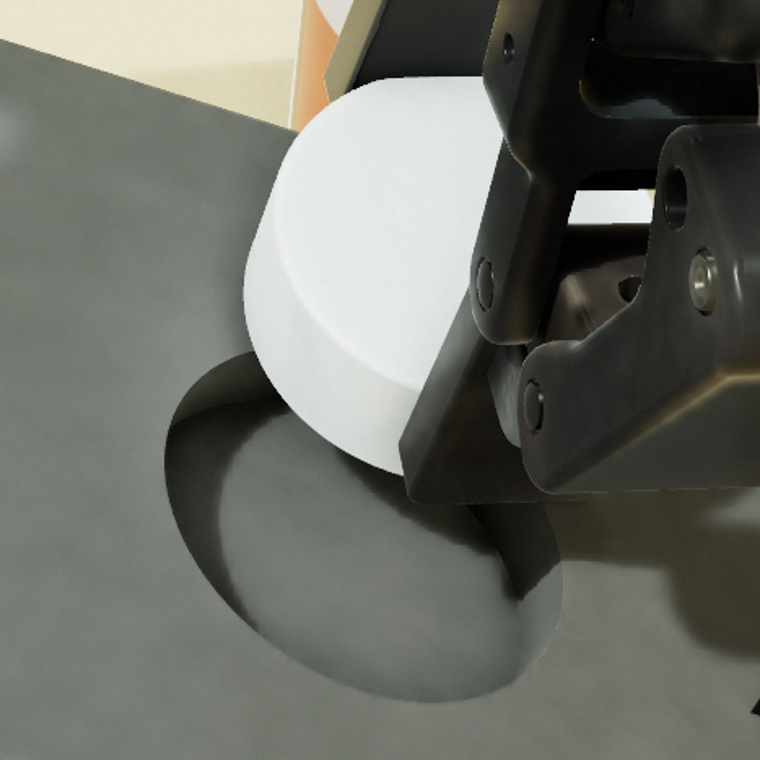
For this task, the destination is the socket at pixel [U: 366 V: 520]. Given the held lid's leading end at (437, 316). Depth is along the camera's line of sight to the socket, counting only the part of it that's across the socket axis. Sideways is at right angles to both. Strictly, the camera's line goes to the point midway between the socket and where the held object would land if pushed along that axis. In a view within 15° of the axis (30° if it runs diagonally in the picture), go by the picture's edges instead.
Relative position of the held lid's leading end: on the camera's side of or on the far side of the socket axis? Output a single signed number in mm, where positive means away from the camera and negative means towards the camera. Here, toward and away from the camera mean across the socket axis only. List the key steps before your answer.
Leading end at (437, 316), socket at (366, 520)
Gap along the axis ≈ 7.6 mm
Pushed straight in, it lands at (407, 358)
Its miss has a component of 155.9 px away from the camera
Scale that way ≈ 6.08 px/mm
Offset = 155.9 / 6.08 = 25.6 mm
So: 25.6
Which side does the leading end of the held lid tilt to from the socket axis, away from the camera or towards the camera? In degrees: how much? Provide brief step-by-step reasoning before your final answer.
Leading end at (437, 316)
10 mm back along its center line: (457, 266)
If it were straight, that would be at (477, 260)
The difference has a component of 14.1 px towards the camera
At about 5.86 px/mm, that's 14.1 / 5.86 = 2.4 mm
Its rear end leans asin(2.4 / 10) = 14° that way, so its leading end points away from the camera
So: Away, 14°
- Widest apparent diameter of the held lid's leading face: 397 px
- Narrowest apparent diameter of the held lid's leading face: 320 px
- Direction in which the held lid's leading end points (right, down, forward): [-0.19, 0.54, 0.82]
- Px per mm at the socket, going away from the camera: 6.3
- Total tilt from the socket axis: 16°
